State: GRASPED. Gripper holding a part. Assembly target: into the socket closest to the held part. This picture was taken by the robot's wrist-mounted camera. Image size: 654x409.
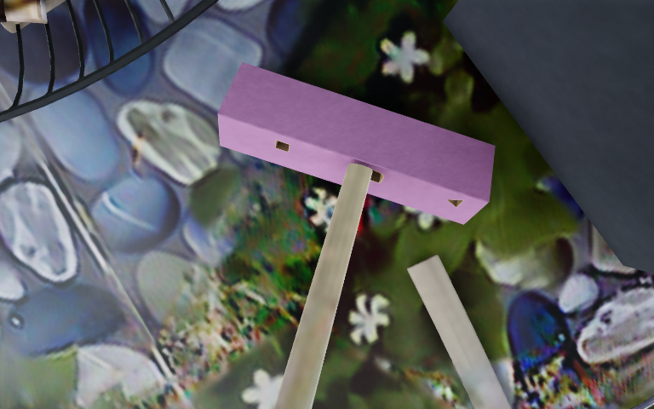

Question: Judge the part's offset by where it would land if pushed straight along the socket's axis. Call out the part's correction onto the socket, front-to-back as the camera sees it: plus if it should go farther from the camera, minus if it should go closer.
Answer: +5.1 mm
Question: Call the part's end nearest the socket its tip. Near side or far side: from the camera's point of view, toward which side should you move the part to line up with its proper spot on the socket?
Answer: Far side
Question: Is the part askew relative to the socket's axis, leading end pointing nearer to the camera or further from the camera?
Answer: further
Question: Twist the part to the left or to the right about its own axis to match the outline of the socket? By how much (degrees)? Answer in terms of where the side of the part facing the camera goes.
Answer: 6° right
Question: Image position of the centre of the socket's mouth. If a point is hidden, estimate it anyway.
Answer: (369, 174)
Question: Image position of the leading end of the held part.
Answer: (359, 169)
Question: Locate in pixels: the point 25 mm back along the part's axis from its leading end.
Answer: (346, 218)
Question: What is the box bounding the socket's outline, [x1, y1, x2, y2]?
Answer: [355, 167, 383, 182]
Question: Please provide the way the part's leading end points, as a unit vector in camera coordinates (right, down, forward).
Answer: [0.24, -0.75, 0.62]
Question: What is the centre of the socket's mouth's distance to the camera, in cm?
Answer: 18.2 cm
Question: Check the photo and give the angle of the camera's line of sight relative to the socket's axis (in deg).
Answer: 58
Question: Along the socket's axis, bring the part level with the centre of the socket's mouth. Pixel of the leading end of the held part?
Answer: (361, 164)
